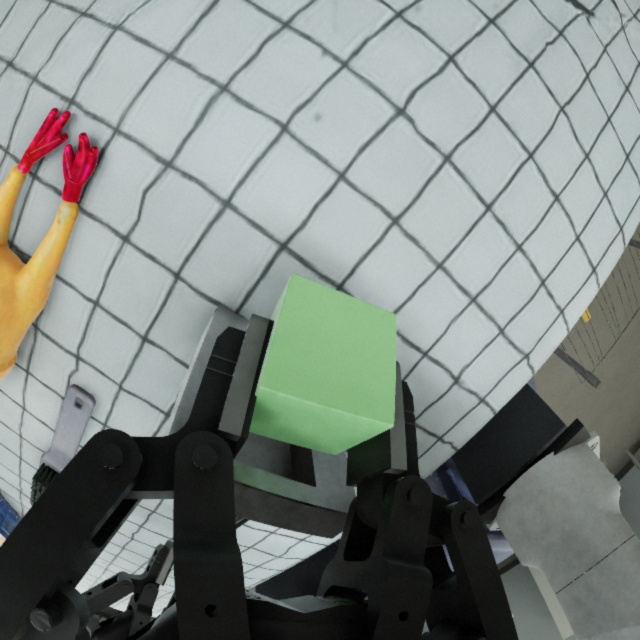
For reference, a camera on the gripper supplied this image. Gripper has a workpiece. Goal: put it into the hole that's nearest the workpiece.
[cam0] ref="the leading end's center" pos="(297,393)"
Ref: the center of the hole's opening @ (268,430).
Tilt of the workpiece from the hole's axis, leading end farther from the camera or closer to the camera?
farther
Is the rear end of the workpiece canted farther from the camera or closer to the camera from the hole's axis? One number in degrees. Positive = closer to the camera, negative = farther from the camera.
32
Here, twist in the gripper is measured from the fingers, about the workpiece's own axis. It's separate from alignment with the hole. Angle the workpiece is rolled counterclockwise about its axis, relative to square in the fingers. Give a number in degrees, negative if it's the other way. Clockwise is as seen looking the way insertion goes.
-2
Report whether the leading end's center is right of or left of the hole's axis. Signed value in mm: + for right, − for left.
-0.3
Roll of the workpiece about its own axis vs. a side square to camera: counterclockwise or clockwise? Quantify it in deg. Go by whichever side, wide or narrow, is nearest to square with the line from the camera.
counterclockwise, 27 degrees
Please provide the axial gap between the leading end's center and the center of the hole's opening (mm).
20.5 mm
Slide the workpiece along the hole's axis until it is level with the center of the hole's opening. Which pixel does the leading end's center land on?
(268,429)
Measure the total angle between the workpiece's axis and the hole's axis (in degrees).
32 degrees
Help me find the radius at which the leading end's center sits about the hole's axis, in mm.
0.3 mm
